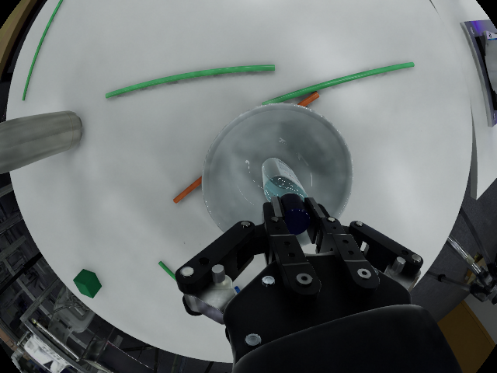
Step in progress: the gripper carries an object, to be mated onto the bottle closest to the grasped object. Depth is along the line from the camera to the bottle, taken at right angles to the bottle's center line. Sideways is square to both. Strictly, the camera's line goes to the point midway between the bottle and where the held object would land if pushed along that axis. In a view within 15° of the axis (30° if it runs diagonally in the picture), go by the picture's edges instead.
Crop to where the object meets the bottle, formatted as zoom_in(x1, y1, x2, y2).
zoom_in(240, 170, 340, 270)
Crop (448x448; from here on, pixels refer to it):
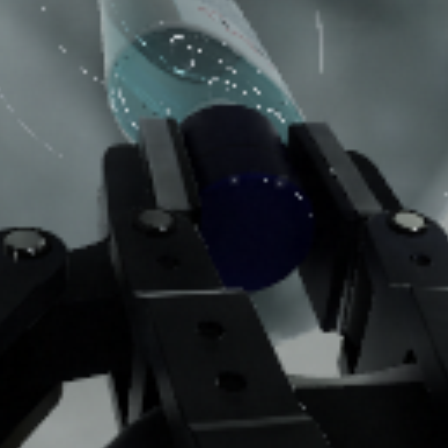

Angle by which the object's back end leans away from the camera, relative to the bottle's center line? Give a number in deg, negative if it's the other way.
5

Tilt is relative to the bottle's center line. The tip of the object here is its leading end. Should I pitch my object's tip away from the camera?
Yes.

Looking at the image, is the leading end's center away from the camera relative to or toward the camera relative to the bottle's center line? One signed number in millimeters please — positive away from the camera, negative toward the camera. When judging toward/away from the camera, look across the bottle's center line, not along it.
0.2
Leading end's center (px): [222, 158]
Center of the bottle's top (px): [216, 134]
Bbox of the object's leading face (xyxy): [160, 103, 282, 211]
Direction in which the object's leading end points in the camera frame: [0.02, -0.42, 0.91]
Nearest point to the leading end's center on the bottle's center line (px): [225, 157]
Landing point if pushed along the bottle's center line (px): [214, 136]
